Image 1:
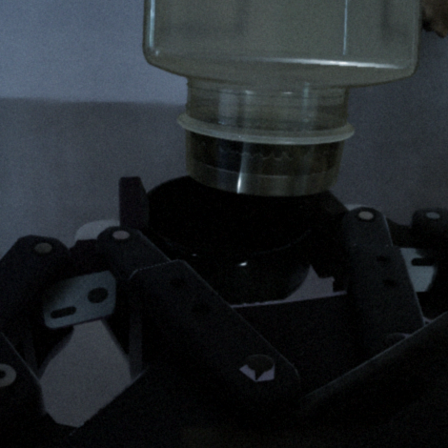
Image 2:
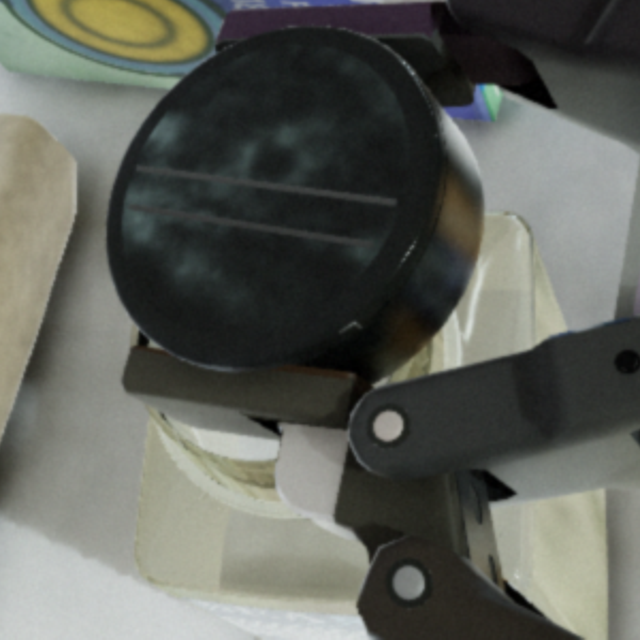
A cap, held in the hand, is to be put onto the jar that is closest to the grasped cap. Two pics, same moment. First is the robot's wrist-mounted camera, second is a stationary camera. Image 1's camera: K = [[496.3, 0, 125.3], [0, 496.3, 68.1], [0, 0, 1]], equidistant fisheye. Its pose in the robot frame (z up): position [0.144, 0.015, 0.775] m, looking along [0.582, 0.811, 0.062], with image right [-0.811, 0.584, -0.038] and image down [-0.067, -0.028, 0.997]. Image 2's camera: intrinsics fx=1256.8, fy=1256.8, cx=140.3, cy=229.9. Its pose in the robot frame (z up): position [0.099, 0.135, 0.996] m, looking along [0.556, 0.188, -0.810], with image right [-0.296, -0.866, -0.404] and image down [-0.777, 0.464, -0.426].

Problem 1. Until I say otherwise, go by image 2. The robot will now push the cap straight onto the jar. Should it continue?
Not yet. Swing the cap's tail end 9 degrees right, pivoting on its leading end. Shift the cap 11 mm left and 9 mm down in the image. Then push it straight on.
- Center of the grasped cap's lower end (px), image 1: (228,207)
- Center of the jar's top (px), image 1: (261,173)
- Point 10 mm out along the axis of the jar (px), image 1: (258,203)
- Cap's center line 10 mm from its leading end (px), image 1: (225,235)
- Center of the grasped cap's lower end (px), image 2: (315,237)
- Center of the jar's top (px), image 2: (266,322)
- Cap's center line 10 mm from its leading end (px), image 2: (286,211)
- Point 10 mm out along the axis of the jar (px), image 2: (245,298)
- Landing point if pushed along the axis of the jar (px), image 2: (330,259)
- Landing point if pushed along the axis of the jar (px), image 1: (230,180)
